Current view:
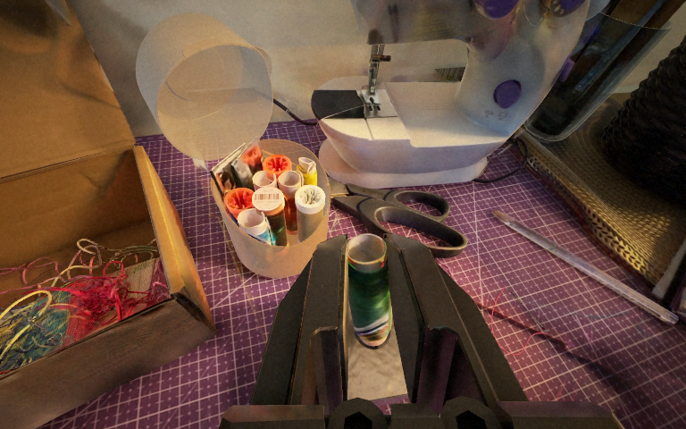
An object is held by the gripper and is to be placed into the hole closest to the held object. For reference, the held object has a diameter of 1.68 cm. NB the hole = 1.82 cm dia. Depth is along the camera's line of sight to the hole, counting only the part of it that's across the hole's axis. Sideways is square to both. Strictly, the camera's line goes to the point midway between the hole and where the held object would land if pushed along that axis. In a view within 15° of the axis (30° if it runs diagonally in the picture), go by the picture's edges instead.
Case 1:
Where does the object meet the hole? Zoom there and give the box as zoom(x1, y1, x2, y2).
zoom(310, 259, 480, 429)
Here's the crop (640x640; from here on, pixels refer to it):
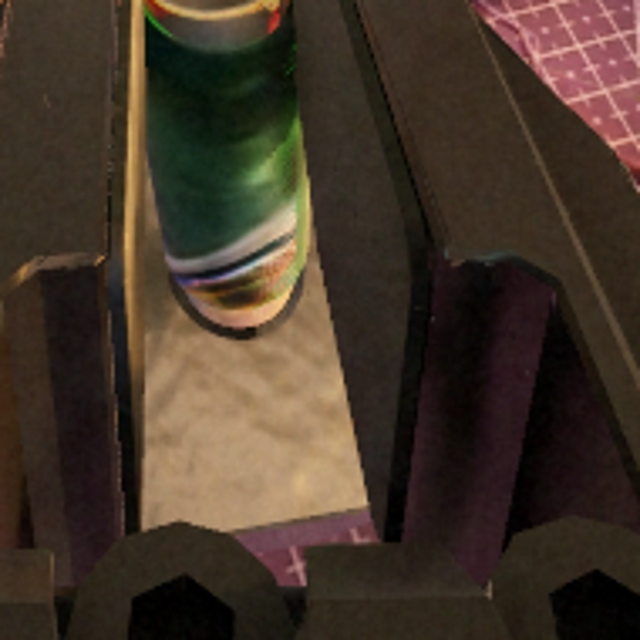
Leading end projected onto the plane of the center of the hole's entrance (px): (223, 296)
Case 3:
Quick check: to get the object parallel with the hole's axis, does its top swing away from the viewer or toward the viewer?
Toward
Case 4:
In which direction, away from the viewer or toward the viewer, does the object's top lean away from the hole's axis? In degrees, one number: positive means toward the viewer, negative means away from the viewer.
-4
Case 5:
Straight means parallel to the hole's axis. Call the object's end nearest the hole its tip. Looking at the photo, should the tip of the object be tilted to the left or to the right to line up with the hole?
To the left.
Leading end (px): (237, 273)
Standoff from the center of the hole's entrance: 10.4 mm
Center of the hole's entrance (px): (235, 264)
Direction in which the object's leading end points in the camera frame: [0.11, 0.75, 0.65]
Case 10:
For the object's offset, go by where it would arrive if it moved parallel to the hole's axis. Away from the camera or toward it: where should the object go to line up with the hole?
Away from it
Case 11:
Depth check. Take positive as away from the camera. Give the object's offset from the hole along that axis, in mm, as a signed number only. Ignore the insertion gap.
-4.3
